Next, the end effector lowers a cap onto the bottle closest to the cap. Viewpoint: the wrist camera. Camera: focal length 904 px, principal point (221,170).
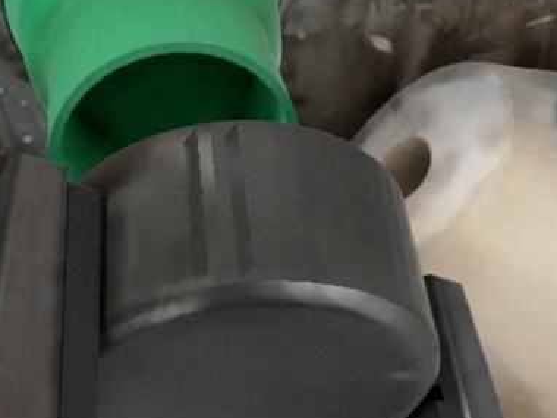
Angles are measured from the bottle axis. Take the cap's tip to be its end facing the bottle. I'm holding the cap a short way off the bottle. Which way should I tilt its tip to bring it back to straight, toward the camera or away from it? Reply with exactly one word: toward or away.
away
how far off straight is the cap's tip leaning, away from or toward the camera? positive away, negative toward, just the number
-11.3°
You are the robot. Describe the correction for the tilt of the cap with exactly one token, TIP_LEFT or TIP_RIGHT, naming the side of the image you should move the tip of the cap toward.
TIP_LEFT
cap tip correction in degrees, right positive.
-6.3
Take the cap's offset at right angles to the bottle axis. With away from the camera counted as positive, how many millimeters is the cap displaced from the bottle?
2 mm
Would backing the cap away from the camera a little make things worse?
Yes
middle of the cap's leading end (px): (229,240)
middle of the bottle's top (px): (176,152)
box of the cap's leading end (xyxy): [50, 118, 405, 331]
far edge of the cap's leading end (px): (250,329)
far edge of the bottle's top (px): (198,244)
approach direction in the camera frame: [-0.16, -0.60, 0.78]
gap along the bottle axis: 14 mm
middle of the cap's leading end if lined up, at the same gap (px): (192,235)
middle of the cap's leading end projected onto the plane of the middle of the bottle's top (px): (208,158)
